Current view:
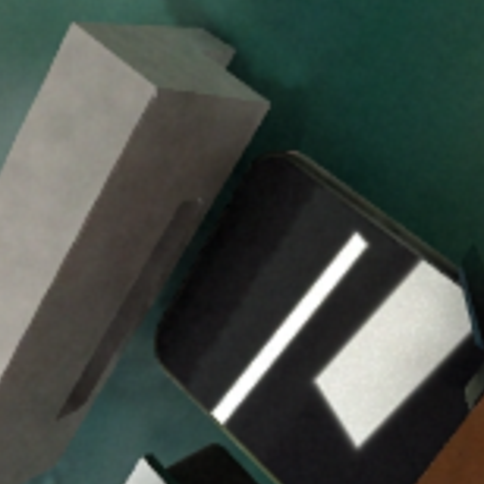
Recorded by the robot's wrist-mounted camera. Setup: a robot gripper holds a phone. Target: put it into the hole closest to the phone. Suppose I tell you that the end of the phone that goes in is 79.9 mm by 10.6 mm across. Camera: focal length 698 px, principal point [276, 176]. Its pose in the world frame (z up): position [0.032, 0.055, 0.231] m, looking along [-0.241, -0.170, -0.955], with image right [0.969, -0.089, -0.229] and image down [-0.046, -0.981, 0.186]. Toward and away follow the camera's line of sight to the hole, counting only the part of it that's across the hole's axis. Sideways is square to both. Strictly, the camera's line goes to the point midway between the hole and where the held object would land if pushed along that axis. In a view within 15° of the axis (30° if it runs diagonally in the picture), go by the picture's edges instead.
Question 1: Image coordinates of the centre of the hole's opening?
[127, 313]

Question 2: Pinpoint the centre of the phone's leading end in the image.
[209, 246]

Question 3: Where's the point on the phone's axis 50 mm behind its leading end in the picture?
[335, 355]

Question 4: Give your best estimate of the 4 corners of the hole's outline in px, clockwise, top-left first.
[181, 201], [206, 198], [82, 408], [53, 421]

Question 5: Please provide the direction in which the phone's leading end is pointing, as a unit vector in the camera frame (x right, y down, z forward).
[-0.73, -0.56, 0.40]

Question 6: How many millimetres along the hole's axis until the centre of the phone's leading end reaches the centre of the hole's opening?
3 mm

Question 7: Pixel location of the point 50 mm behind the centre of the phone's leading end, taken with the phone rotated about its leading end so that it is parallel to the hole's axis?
[336, 356]

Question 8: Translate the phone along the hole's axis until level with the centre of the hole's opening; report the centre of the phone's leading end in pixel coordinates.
[202, 240]

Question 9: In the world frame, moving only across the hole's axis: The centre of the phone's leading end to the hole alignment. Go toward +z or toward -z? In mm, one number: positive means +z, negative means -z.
19

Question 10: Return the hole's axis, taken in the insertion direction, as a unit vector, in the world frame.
[-0.77, 0.57, -0.27]

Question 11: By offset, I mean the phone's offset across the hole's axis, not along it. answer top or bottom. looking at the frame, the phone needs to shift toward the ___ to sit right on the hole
bottom

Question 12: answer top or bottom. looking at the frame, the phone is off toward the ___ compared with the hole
top

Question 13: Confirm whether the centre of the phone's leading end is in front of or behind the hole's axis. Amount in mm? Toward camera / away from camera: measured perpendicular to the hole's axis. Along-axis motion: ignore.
Unclear from this view: somewhere between 4 mm in front and 7 mm behind. I'd look again from closer, or from another side.

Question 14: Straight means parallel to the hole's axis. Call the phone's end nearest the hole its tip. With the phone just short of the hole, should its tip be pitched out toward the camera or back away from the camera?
Out toward the camera

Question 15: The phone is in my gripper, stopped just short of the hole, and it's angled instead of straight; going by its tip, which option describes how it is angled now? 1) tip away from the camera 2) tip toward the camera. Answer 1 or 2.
1

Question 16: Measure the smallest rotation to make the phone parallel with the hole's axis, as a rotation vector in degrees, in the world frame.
[2, 2, -1]

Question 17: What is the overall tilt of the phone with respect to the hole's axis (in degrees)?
3°
